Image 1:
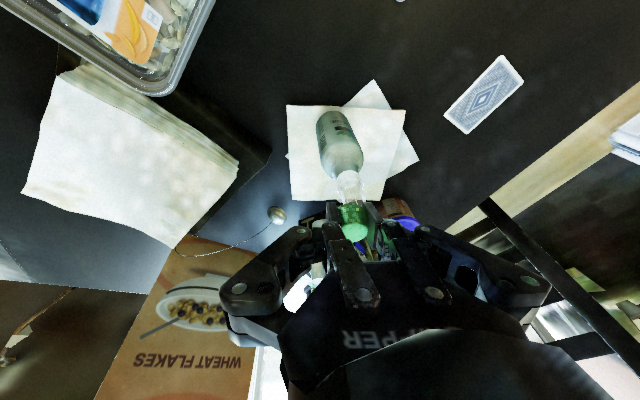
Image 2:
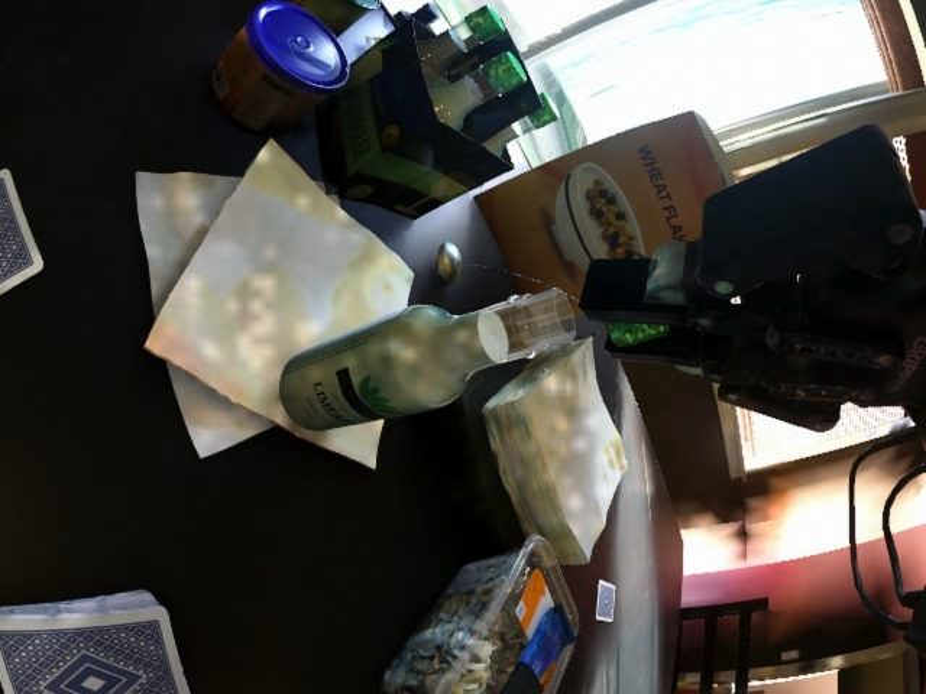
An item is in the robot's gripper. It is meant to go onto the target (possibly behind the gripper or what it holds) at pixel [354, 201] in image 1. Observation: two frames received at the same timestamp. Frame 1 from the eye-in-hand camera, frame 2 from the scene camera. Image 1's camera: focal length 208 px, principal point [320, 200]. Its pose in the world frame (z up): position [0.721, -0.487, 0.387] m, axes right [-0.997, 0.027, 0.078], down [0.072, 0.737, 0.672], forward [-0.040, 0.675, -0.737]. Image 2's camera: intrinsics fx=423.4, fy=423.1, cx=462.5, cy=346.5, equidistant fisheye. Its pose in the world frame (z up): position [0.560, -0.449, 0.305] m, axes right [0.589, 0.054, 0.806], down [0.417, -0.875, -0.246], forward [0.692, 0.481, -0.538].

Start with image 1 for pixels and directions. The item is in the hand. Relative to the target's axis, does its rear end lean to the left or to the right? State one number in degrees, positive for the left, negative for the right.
1

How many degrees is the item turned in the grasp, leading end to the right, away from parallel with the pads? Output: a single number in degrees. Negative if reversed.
-1

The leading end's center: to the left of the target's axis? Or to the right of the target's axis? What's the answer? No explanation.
left

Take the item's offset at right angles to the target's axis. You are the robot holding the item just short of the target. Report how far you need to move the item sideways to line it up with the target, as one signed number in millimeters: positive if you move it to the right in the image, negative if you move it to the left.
+8.0 mm

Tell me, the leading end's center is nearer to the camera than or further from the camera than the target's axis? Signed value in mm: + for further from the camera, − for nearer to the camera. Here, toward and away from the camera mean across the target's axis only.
-2.8

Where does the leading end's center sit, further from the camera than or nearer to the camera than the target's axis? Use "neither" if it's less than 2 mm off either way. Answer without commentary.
nearer
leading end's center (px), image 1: [348, 214]
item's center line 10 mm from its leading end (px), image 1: [350, 223]
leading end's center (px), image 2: [610, 314]
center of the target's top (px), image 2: [565, 313]
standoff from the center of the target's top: 15.1 mm
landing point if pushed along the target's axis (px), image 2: [574, 325]
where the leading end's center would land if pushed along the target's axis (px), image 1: [345, 201]
